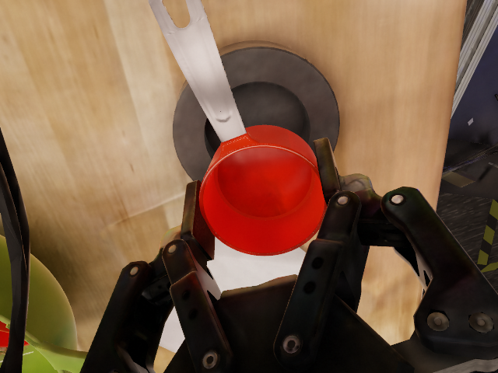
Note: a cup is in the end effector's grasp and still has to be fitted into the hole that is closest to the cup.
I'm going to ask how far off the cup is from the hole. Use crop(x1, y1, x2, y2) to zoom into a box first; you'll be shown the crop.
crop(160, 40, 390, 270)
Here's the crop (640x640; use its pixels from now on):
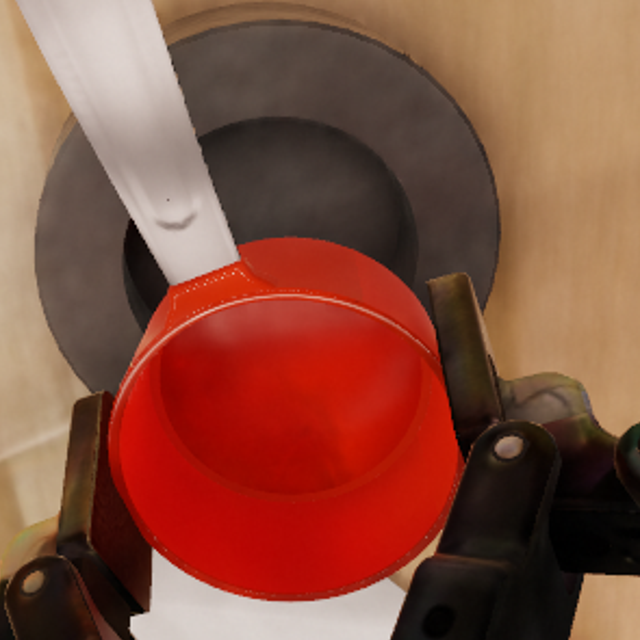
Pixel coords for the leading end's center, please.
(290, 379)
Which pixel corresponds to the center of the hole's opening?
(272, 265)
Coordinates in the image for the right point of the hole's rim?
(415, 221)
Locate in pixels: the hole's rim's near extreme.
(229, 124)
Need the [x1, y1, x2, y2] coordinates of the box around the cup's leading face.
[141, 235, 440, 505]
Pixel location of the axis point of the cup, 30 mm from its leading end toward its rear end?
(287, 453)
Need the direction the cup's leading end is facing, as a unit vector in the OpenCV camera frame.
[0.05, -0.45, 0.89]
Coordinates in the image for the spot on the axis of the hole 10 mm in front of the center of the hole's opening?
(277, 283)
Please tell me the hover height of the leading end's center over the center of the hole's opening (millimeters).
29 mm
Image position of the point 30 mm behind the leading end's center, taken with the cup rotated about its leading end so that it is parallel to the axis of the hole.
(313, 461)
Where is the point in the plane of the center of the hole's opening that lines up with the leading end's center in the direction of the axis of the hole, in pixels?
(272, 317)
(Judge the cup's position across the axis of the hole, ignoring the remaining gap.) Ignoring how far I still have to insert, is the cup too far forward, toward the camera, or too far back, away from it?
It's too far back.
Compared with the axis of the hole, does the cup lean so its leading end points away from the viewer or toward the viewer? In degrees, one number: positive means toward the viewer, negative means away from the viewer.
-5
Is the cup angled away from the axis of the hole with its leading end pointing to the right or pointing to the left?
right
